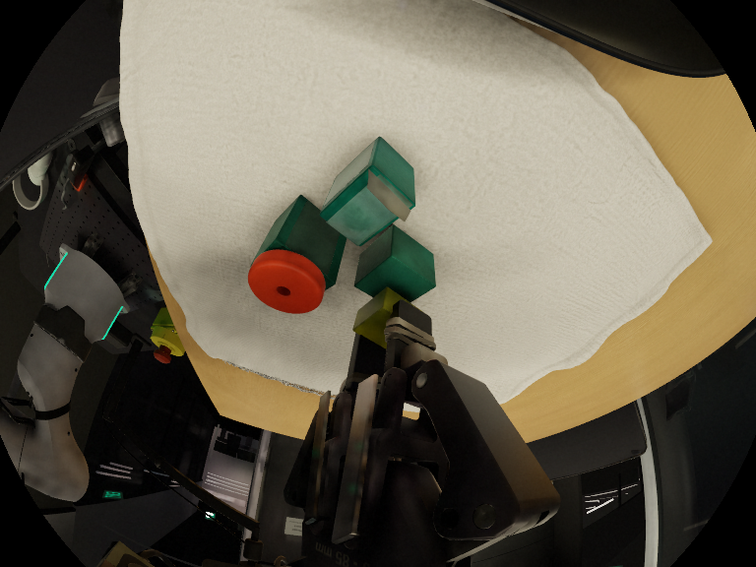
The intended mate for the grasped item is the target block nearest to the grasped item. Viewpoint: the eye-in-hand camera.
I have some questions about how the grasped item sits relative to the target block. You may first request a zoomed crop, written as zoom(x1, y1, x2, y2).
zoom(340, 220, 470, 350)
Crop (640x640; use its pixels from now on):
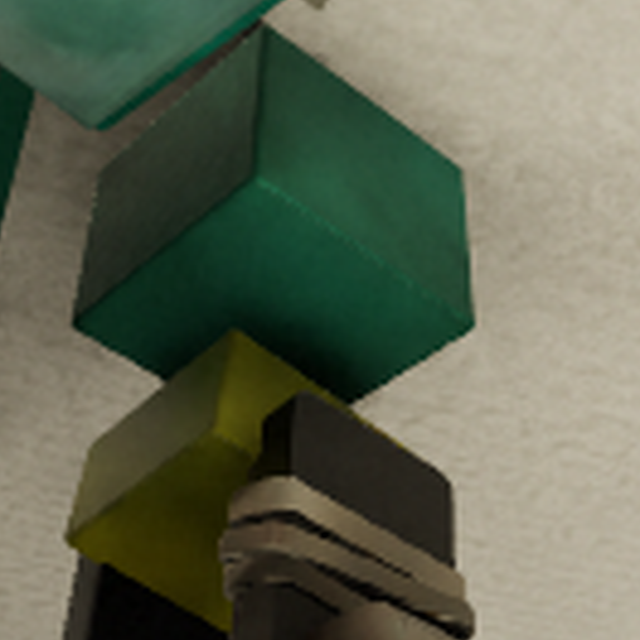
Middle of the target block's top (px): (270, 329)
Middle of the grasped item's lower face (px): (261, 455)
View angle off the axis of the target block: 49 degrees
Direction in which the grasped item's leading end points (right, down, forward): [0.15, -0.66, 0.74]
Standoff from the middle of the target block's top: 5.9 mm
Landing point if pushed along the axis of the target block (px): (264, 413)

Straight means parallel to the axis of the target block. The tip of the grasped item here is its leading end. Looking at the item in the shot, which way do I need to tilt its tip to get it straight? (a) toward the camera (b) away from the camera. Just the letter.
a

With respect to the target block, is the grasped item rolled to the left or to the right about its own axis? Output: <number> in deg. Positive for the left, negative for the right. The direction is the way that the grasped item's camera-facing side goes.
+2

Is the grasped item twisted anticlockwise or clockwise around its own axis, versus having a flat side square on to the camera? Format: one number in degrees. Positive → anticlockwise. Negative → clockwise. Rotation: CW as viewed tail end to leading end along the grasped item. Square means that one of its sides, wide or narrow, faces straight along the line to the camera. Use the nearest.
-34

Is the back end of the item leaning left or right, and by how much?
Left, 4°

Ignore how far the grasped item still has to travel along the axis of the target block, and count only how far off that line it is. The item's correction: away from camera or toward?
Toward the camera.
